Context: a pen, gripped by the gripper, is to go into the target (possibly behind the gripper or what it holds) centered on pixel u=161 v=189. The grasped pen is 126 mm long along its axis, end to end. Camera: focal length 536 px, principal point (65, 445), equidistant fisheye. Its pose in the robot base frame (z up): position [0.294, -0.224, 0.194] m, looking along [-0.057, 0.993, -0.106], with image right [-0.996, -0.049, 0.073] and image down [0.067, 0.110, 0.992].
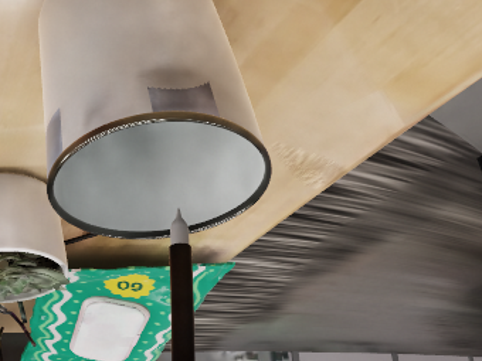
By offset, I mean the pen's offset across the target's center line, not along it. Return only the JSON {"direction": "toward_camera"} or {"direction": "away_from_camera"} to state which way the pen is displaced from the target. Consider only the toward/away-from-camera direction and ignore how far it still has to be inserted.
{"direction": "away_from_camera"}
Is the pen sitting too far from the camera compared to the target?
Yes
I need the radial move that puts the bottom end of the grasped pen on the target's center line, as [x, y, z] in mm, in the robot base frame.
[6.7, -6.1, 0.0]
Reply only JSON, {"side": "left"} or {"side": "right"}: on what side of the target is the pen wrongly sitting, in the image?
{"side": "right"}
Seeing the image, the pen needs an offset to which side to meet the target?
The left
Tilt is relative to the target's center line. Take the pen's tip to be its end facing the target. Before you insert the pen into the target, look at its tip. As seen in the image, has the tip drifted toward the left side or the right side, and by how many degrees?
The right side, 6 degrees
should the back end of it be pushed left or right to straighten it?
right
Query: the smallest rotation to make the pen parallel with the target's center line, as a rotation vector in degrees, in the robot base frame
[3, -5, 0]
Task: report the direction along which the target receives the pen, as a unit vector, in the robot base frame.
[0.00, 0.00, -1.00]
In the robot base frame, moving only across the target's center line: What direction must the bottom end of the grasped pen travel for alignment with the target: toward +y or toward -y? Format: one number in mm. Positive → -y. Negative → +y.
6
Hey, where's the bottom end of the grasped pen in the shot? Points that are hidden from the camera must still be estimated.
(178, 208)
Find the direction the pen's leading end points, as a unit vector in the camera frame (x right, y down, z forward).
[0.02, -1.00, 0.05]
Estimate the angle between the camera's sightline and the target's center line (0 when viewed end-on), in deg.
58
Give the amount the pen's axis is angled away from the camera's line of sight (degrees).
61
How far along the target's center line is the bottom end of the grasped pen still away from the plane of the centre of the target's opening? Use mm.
4 mm
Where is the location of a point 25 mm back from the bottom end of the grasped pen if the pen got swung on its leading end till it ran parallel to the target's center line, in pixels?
(189, 274)
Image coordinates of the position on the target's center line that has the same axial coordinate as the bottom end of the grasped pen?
(162, 198)
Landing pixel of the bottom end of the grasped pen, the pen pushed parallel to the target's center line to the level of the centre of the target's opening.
(176, 199)
